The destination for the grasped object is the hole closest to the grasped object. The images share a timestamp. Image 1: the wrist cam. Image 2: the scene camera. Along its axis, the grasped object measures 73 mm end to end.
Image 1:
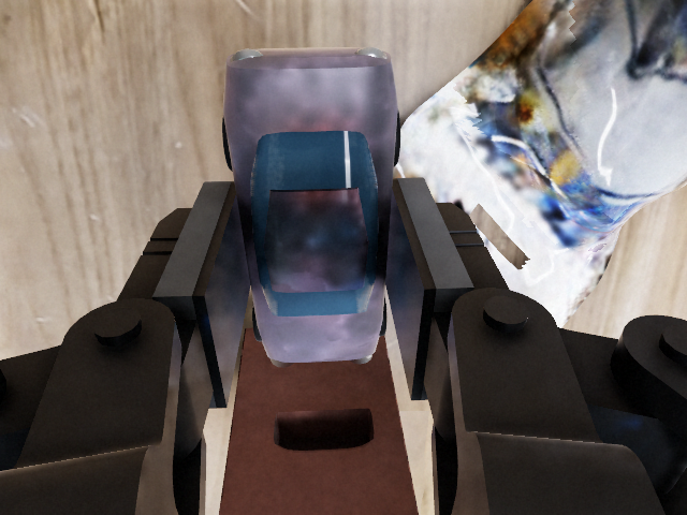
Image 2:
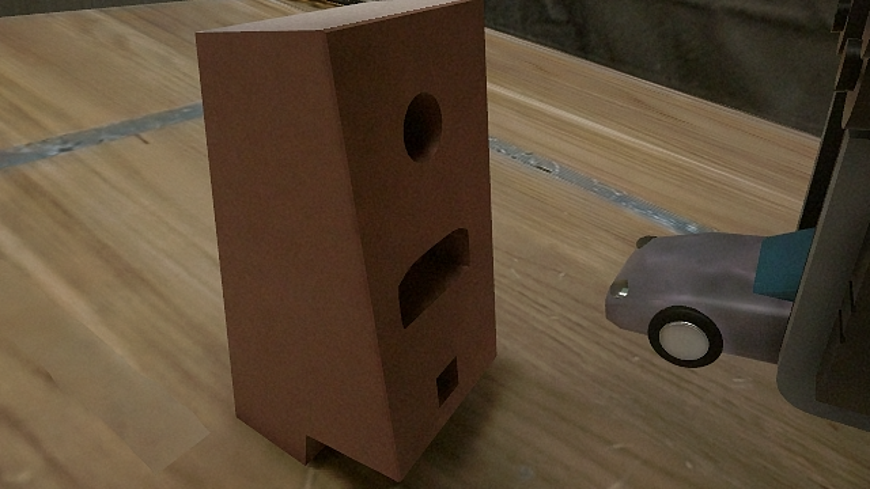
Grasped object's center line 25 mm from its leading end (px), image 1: (318, 281)

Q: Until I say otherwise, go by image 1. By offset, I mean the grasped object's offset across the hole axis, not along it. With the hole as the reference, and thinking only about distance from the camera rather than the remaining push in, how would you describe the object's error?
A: Closer to the camera than the target

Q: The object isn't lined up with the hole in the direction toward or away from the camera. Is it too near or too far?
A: Too near
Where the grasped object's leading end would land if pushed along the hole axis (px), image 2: (434, 236)
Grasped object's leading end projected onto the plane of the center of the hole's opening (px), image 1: (324, 456)
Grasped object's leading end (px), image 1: (321, 358)
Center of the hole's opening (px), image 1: (323, 429)
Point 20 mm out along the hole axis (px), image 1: (322, 385)
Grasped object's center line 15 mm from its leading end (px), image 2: (705, 290)
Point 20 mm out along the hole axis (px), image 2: (515, 291)
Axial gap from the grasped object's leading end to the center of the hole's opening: 41.1 mm

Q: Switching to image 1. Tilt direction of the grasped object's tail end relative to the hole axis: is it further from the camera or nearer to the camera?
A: Nearer

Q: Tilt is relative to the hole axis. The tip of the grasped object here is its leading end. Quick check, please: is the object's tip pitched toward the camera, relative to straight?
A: No
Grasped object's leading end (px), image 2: (617, 275)
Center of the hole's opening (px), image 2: (437, 271)
